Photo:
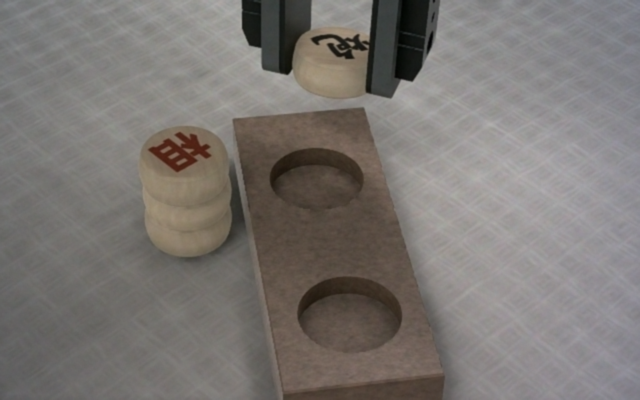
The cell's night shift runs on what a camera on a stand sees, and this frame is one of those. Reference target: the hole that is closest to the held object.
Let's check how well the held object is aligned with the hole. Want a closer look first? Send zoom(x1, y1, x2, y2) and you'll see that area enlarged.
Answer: zoom(180, 20, 420, 260)
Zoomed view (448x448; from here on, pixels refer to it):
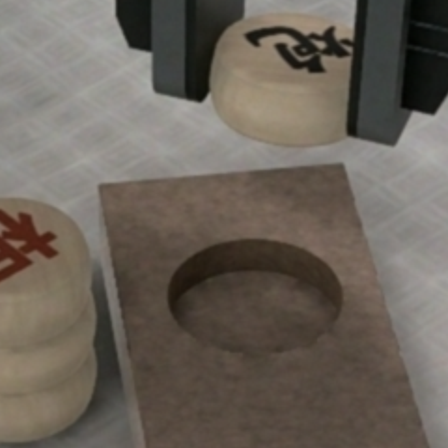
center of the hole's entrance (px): [255, 295]
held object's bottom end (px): [290, 111]
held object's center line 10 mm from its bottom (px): [296, 50]
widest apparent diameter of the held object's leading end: 159 px
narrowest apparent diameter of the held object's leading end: 78 px
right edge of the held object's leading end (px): [369, 116]
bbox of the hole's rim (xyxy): [167, 238, 343, 354]
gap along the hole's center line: 28.1 mm
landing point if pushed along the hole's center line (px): [286, 257]
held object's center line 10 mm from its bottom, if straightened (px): [292, 55]
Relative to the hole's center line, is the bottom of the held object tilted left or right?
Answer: left
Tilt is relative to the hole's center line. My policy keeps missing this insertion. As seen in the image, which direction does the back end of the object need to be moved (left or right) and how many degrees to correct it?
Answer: Left, 3 degrees
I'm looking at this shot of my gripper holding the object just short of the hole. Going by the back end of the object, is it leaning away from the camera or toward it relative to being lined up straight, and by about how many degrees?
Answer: Away from the camera, 7°
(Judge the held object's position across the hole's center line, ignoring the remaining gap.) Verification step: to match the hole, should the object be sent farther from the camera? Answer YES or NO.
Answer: NO
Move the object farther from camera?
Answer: No
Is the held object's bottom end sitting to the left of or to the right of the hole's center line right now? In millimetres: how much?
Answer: right, 4.6 mm
